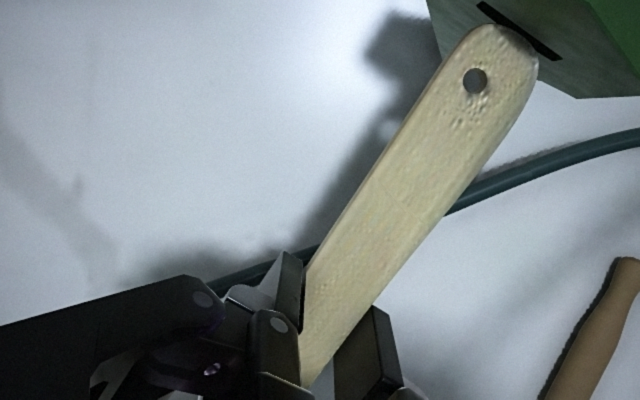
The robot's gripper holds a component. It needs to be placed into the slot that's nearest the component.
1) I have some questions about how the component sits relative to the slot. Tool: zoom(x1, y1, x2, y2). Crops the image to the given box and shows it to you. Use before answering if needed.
zoom(260, 0, 640, 380)
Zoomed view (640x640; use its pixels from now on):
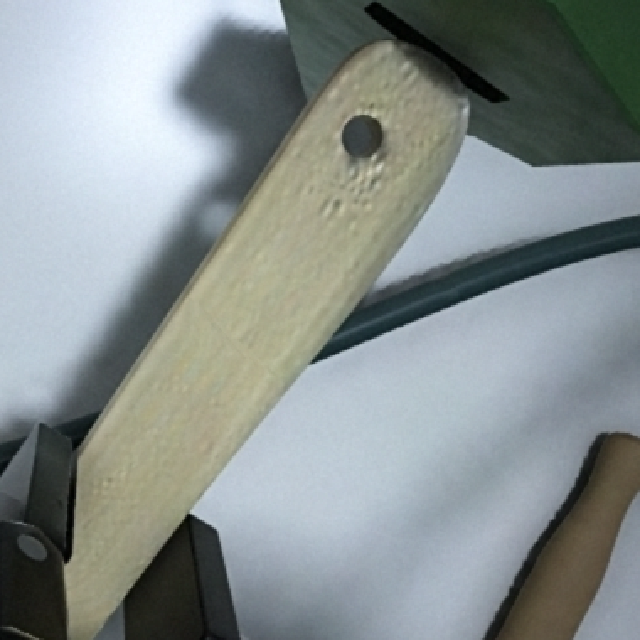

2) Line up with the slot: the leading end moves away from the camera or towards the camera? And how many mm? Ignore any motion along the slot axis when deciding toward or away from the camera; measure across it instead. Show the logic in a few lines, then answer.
Leading end at x=433, y=59, slot at x=434, y=54
Gap along the axis ≈ 2.2 mm
Pushed straight in, it lands at x=440, y=48
Its miss has a component of 8.6 px towards the camera
Scale that way ≈ 1.94 px/mm
Offset = 8.6 / 1.94 = 4.4 mm
Final answer: 4.4 mm away

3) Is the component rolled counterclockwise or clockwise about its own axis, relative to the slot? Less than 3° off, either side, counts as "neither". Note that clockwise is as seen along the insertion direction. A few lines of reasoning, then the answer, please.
Across its leading end, its midline runs from x=400, y=34 to x=465, y=83
Matched to the slot, that would run from x=398, y=34 to x=466, y=83
So it's rolled about 5° clockwise
Final answer: clockwise

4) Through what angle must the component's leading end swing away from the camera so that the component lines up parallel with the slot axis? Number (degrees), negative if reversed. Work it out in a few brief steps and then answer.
If it were straight, the component would be seen about 73° from end-on
It's seen about 72° from end-on
Its tail end leans 73 - 72 = 1° towards the camera, so its leading end points away from the camera
Final answer: -1

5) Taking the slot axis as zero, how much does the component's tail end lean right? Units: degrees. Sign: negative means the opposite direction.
0

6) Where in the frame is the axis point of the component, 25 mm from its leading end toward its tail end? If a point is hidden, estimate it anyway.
x=347, y=181

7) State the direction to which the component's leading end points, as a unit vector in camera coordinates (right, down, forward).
[0.55, -0.82, -0.13]

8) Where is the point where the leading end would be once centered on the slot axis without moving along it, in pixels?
x=427, y=65
